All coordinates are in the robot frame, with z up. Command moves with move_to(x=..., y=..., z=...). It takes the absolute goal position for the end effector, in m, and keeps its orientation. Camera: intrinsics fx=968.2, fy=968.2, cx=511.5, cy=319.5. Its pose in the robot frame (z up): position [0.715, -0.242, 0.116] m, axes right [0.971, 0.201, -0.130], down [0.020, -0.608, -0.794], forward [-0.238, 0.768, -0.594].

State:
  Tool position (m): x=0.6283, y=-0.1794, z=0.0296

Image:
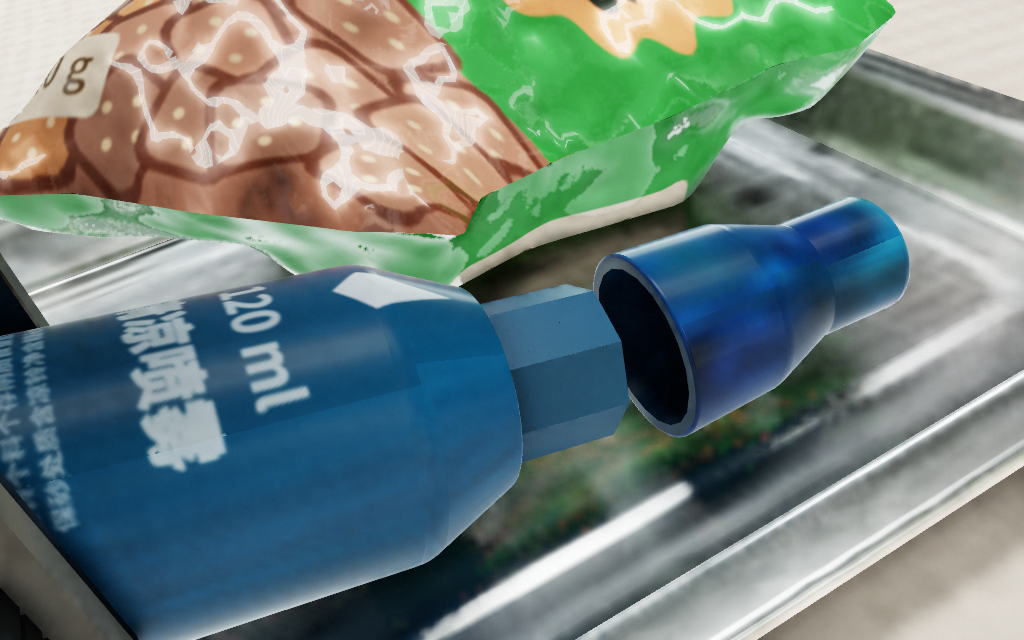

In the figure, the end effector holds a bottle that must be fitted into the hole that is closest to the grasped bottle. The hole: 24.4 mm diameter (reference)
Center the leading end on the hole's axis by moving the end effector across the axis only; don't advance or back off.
move_to(x=0.6299, y=-0.1814, z=0.0300)
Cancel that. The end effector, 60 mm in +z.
move_to(x=0.6283, y=-0.1794, z=0.0896)
